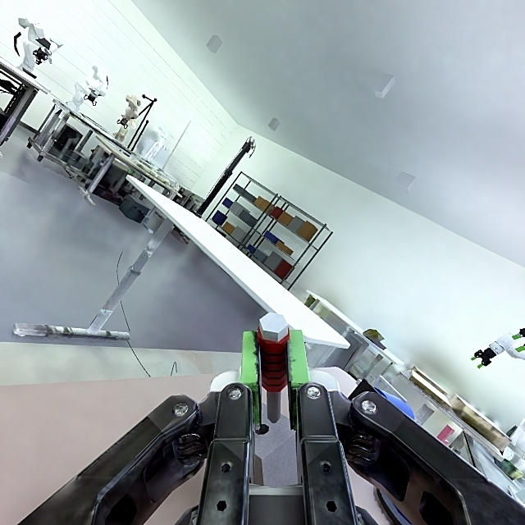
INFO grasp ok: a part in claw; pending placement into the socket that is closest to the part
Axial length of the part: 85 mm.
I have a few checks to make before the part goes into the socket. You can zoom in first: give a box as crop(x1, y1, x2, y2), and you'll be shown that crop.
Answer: crop(230, 370, 340, 480)
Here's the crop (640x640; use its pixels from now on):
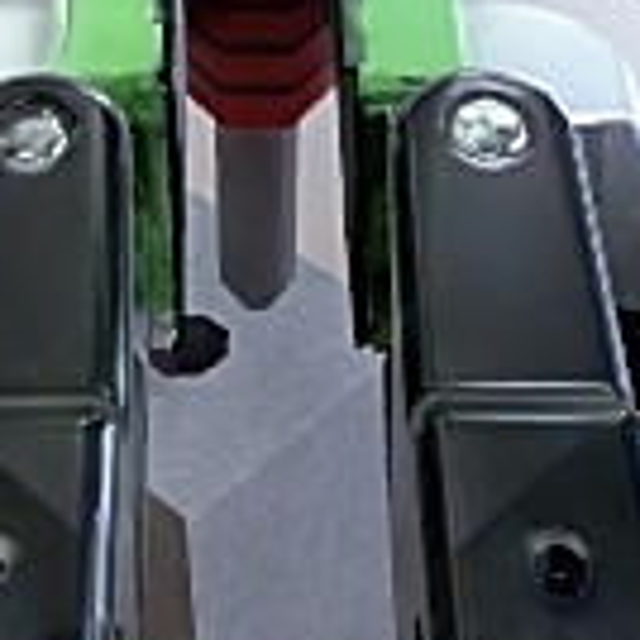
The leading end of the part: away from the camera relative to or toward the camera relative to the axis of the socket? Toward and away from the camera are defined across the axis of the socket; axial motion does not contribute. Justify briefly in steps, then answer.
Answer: Leading end at (256, 288), socket at (185, 344)
Gap along the axis ≈ 7.7 mm
Pushed straight in, it lands at (261, 352)
Its miss has a component of 14.8 px toward the camera
Scale that way ≈ 6.57 px/mm
Offset = 14.8 / 6.57 = 2.3 mm
Answer: Toward
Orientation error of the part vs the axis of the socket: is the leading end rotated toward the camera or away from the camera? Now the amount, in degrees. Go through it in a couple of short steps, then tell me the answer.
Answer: If it were straight, the part would be seen about 53° from end-on
It's seen about 28° from end-on
Its rear end leans 53 - 28 = 25° toward the camera, so its leading end points away from the camera
Answer: Away, 25°
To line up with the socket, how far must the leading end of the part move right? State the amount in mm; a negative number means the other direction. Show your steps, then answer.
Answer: Leading end at (256, 288), socket at (185, 344)
Gap along the axis ≈ 7.7 mm
Pushed straight in, it lands at (261, 352)
Its miss has a component of 75.1 px right
Scale that way ≈ 9.31 px/mm
Offset = 75.1 / 9.31 = 8.1 mm
Answer: -8.1
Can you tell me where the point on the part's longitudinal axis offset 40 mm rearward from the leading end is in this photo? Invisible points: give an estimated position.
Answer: (256, 62)
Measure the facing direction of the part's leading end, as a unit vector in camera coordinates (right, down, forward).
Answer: [0.02, 0.82, 0.57]
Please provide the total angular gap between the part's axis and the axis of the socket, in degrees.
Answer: 25°
